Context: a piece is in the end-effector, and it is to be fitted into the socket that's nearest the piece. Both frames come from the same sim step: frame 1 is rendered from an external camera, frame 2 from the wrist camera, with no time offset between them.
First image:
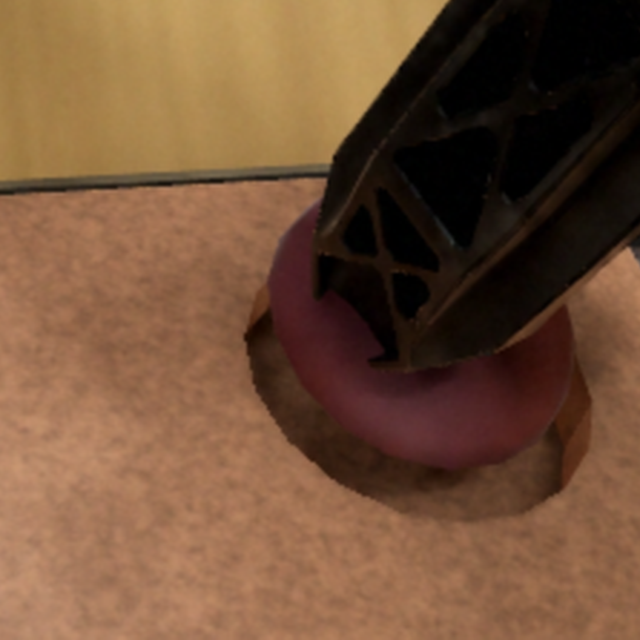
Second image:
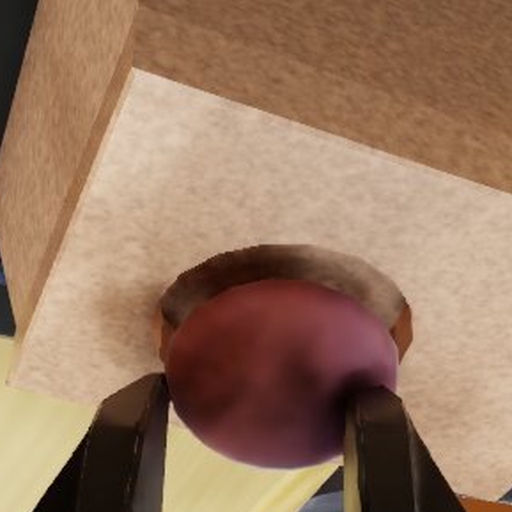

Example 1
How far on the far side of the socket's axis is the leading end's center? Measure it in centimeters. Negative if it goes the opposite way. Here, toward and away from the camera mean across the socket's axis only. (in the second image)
0.3

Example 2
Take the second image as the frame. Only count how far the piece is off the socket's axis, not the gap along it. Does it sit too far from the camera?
Yes.

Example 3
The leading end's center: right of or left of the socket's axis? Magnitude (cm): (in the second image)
0.0 cm

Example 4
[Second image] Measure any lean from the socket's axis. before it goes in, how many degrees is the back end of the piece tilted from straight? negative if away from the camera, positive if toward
+9°
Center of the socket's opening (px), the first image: (422, 370)
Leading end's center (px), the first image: (412, 334)
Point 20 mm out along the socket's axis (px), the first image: (477, 260)
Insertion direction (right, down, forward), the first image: [-0.30, 0.69, 0.66]
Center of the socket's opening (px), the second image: (282, 335)
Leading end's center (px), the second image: (281, 362)
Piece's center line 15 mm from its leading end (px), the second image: (281, 426)
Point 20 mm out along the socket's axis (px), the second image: (282, 432)
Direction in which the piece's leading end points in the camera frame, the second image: [0.01, -0.67, 0.74]
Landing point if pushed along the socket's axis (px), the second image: (281, 347)
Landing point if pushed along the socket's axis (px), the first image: (403, 351)

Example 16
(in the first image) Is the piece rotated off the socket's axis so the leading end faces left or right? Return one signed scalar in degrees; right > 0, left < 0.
-8

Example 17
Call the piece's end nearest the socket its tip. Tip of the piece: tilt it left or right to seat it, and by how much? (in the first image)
Right by 8°
